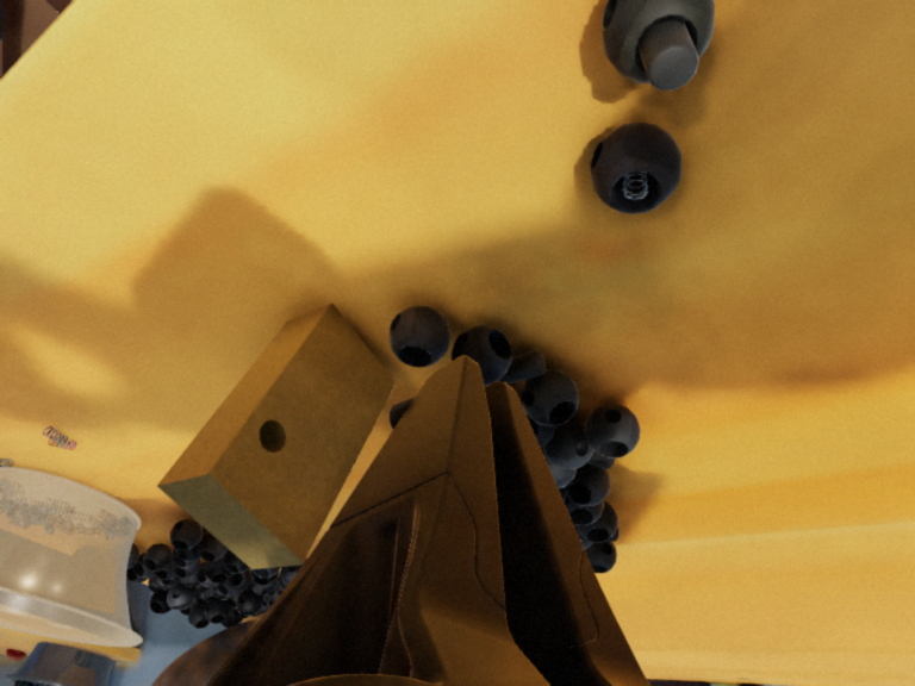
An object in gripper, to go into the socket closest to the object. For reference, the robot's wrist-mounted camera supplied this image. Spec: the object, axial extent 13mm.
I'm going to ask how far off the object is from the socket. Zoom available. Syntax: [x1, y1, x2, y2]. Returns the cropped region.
[150, 250, 420, 520]
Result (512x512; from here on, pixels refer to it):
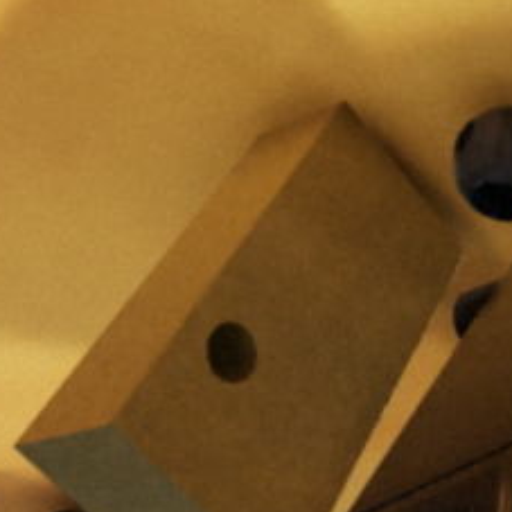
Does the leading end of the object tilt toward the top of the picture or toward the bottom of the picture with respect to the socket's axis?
Down
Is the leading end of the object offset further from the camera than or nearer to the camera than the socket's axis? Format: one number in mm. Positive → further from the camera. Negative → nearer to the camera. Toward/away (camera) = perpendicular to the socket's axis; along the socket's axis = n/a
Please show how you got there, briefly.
Leading end at (472, 324), socket at (232, 352)
Gap along the axis ≈ 44.1 mm
Pushed straight in, it lands at (216, 386)
Its miss has a component of 22.7 px nearer to the camera
Scale that way ≈ 6.07 px/mm
Offset = 22.7 / 6.07 = 3.7 mm
Answer: -3.7
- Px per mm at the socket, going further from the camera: 5.9
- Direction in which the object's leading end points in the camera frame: [-0.82, 0.34, 0.46]
